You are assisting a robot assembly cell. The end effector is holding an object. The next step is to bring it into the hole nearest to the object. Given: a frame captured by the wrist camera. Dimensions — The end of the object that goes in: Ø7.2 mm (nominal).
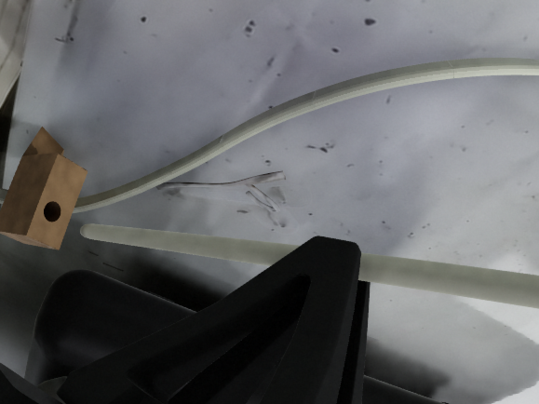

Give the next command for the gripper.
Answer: Tilt the object's tail end 8 deg further from the camera, pivoting on its leading end. Shift the object 0.0076 m toward the top of the picture and 0.0052 m nearer to the camera. Then guide it straight in.
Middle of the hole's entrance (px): (52, 211)
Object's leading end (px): (83, 230)
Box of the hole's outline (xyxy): [43, 201, 60, 221]
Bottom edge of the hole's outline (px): (51, 222)
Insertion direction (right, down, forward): [-0.79, -0.13, 0.60]
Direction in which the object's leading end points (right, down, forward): [-0.70, -0.12, 0.71]

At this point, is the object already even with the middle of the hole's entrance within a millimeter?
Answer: No
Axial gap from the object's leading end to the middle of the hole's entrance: 0.0212 m
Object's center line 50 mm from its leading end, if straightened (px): (158, 240)
